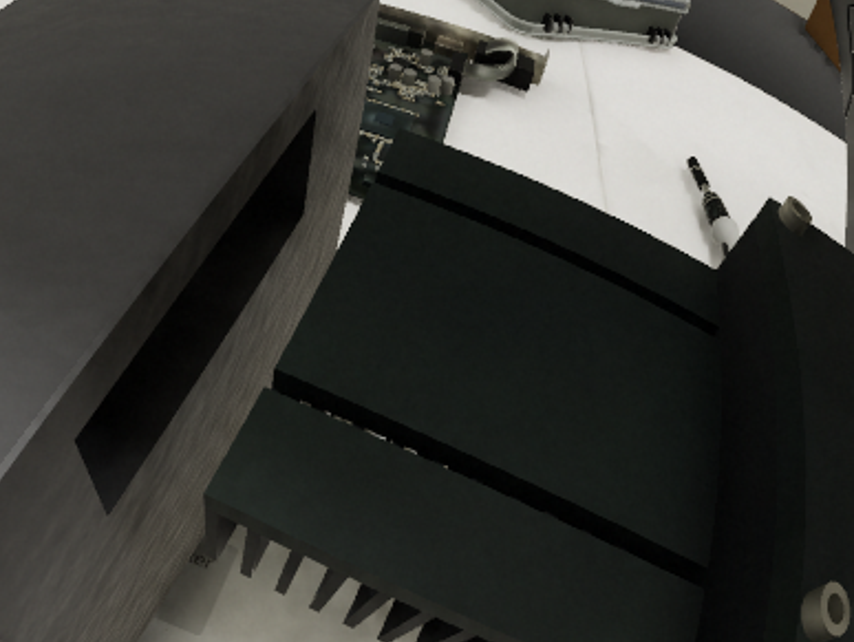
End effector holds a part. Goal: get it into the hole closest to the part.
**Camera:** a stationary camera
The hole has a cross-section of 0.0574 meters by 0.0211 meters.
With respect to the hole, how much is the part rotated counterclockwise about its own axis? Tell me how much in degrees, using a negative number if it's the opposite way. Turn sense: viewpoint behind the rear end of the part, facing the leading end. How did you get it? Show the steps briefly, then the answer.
Across its leading end, its midline runs from (205, 529) to (386, 183)
Matched to the hole, that would run from (205, 529) to (386, 183)
So it's rolled about 0°
So: 0

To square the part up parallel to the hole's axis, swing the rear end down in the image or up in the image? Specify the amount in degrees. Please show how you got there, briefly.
Leading end at (318, 321)
50 mm back along its center line: (682, 489)
If it were straight, that would be at (679, 496)
The difference has a component of 7.5 px up in the image
At about 8.46 px/mm, that's 7.5 / 8.46 = 0.9 mm
Its rear end leans asin(0.9 / 50) = 1° that way, so its leading end points down in the image
So: 1° down

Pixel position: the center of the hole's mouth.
(222, 293)

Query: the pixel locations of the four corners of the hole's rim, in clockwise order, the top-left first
(316, 107), (303, 214), (107, 516), (74, 440)

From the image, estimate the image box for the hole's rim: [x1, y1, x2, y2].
[74, 107, 316, 516]

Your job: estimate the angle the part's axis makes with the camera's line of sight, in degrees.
82

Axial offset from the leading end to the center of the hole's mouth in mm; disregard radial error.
12.4 mm

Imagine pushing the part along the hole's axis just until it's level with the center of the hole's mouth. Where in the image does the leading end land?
(224, 282)
